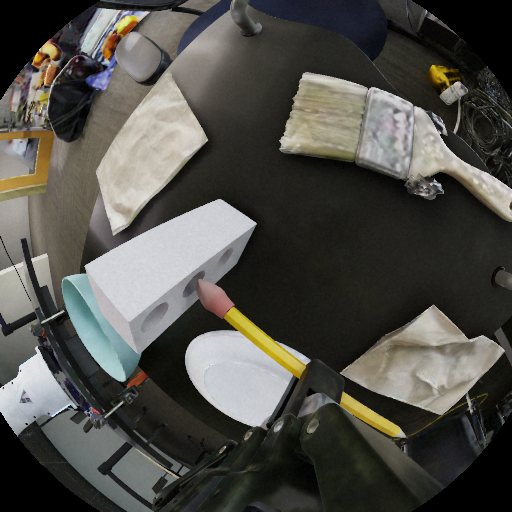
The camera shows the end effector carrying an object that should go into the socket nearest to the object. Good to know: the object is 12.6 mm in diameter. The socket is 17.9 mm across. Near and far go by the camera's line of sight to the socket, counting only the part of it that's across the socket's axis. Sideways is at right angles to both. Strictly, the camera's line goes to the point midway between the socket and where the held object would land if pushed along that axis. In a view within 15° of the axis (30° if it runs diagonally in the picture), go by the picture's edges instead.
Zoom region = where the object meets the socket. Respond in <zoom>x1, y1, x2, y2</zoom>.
<zoom>170, 240, 300, 370</zoom>
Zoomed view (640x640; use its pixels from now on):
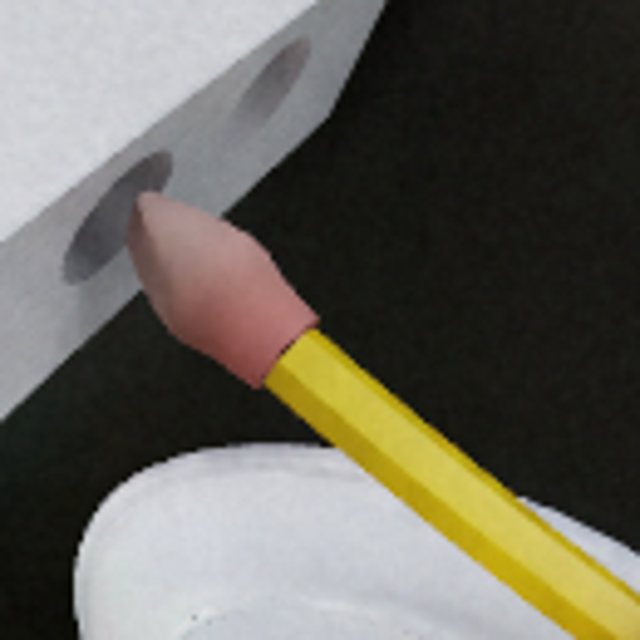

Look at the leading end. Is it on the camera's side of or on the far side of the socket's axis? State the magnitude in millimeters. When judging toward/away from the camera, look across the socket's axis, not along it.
1.5 mm to the camera's side

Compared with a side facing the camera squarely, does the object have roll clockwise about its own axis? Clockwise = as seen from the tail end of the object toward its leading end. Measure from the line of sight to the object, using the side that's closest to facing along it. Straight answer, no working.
Yes

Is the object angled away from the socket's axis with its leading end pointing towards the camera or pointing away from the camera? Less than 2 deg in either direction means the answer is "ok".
Away

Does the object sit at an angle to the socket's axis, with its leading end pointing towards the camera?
No

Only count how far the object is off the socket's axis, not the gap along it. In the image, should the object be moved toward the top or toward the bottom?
Bottom

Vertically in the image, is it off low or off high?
High

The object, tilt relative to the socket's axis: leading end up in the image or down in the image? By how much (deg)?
4.1 deg up

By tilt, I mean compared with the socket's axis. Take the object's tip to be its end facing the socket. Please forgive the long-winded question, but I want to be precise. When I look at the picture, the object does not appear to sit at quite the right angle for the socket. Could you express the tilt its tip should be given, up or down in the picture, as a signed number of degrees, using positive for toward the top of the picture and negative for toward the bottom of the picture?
-4.1°

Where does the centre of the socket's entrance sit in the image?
x=118, y=219

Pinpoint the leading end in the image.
x=134, y=213

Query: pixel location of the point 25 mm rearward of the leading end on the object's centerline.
x=315, y=378

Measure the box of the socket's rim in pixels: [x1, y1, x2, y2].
[60, 150, 173, 285]

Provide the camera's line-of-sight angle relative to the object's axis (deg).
70.7

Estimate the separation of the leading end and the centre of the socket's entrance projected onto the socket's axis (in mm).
1.4

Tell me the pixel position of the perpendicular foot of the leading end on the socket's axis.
x=128, y=227

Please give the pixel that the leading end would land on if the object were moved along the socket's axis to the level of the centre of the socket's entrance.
x=124, y=204
